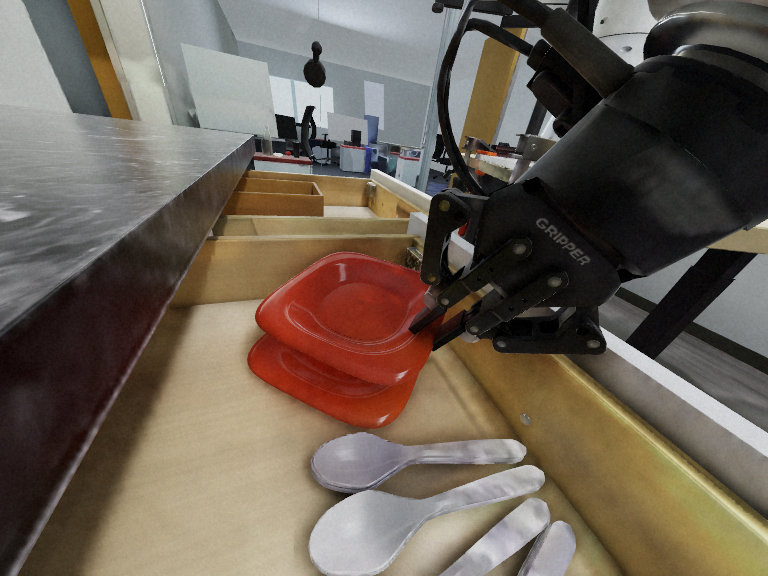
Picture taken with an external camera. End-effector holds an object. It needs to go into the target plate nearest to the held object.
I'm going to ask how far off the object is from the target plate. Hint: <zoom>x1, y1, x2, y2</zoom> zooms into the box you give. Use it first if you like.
<zoom>230, 190, 510, 470</zoom>
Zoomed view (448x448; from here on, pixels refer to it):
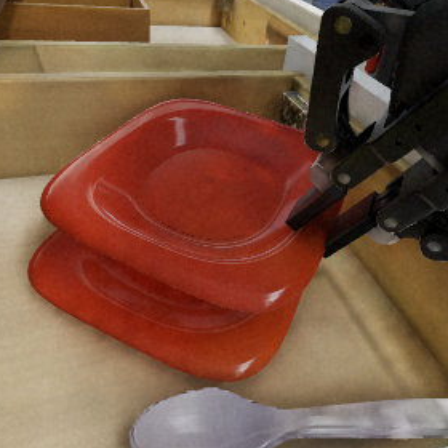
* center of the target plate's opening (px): (191, 234)
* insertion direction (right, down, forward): [-0.12, 0.84, 0.53]
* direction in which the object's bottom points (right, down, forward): [-0.10, 0.80, 0.59]
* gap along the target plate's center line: 39.2 mm
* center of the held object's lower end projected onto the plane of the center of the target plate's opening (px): (206, 236)
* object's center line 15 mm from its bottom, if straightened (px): (213, 169)
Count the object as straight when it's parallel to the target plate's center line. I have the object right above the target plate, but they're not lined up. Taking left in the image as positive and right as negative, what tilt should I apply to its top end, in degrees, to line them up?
-2°
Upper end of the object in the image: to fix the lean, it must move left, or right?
right
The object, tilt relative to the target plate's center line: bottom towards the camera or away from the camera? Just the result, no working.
away
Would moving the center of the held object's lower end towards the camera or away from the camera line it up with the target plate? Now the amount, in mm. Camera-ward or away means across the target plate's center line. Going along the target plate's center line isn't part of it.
away, 0.9 mm
